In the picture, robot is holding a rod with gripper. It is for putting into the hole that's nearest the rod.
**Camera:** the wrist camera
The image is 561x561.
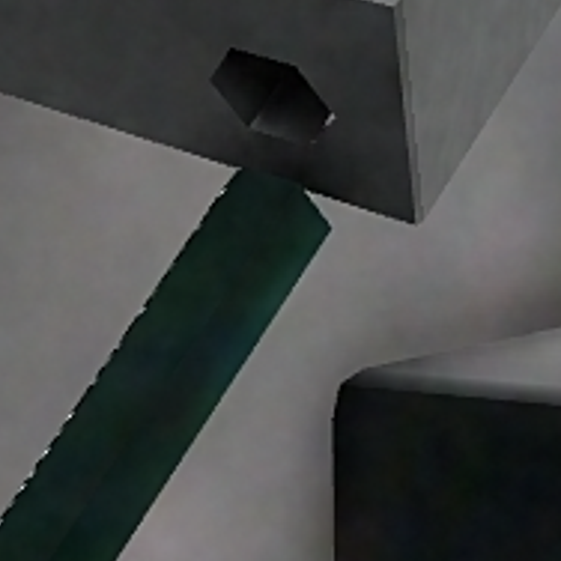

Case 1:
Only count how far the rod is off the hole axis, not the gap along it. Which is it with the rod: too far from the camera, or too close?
Too far from the camera, 5.9 mm.
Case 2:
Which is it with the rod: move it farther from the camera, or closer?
Move it closer to the camera, 5.9 mm.
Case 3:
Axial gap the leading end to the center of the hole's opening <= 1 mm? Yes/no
no
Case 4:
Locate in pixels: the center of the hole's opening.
(270, 98)
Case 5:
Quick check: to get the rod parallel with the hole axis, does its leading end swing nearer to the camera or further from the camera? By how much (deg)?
4° nearer
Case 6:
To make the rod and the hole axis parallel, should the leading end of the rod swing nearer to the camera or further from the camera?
nearer
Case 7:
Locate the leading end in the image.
(274, 210)
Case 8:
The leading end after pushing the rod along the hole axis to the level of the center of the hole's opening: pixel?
(298, 174)
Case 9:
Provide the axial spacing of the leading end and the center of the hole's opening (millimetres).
2.9
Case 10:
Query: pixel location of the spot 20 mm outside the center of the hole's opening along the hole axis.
(98, 358)
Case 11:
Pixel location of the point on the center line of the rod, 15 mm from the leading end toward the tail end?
(154, 391)
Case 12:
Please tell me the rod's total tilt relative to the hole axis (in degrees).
4
